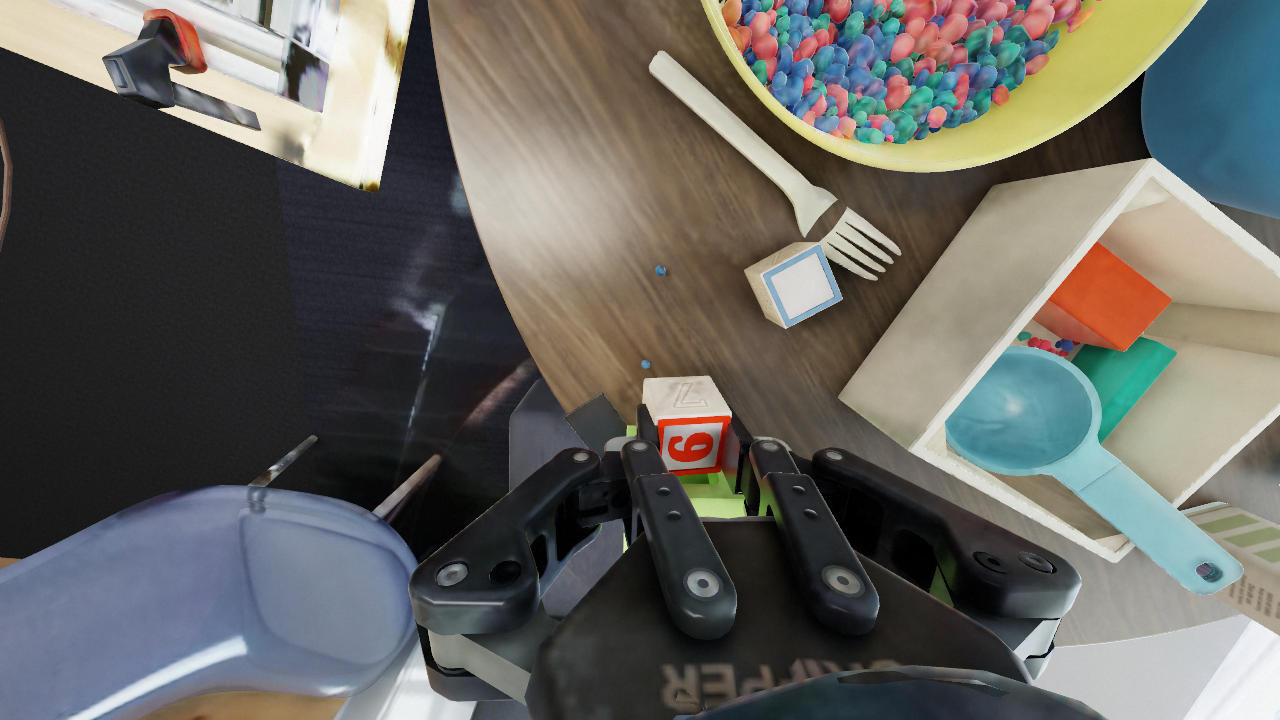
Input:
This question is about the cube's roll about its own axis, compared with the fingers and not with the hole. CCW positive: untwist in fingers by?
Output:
-6°
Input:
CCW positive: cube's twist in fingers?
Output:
+6°
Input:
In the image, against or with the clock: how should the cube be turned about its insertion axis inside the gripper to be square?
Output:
with the clock
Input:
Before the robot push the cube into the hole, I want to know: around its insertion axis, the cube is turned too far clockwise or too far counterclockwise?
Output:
Too far counterclockwise
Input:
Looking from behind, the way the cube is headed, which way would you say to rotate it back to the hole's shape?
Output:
Clockwise.
